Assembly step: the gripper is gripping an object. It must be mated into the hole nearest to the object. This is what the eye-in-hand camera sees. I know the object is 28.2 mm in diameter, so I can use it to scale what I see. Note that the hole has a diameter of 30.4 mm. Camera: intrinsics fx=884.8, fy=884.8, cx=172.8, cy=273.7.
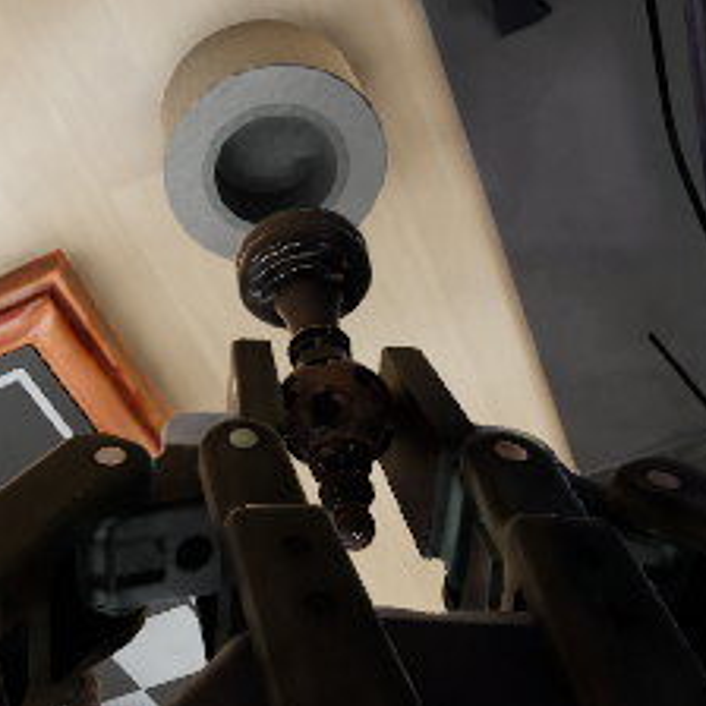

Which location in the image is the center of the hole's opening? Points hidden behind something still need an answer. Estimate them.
(275, 172)
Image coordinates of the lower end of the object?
(299, 256)
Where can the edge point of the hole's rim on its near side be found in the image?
(259, 117)
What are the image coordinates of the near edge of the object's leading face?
(284, 207)
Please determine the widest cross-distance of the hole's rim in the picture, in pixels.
125
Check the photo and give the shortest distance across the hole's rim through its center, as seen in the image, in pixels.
109
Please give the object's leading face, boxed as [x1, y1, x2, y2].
[233, 205, 365, 303]
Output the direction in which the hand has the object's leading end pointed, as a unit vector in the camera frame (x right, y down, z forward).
[-0.03, -0.67, 0.74]
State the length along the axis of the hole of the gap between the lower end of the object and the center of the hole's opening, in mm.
36.2
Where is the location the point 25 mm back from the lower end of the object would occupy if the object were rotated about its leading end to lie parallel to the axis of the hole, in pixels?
(319, 325)
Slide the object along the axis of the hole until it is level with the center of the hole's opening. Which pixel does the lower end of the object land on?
(277, 180)
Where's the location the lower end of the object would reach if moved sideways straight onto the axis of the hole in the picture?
(297, 248)
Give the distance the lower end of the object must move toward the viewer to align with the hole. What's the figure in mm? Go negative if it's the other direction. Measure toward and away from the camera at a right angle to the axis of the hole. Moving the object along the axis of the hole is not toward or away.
2.1
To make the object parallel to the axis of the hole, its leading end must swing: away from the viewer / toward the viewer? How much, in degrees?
9 deg away
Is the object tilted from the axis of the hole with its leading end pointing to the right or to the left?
Right
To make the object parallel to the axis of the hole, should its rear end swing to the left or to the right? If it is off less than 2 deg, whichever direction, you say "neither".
Right
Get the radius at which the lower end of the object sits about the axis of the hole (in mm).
2.1
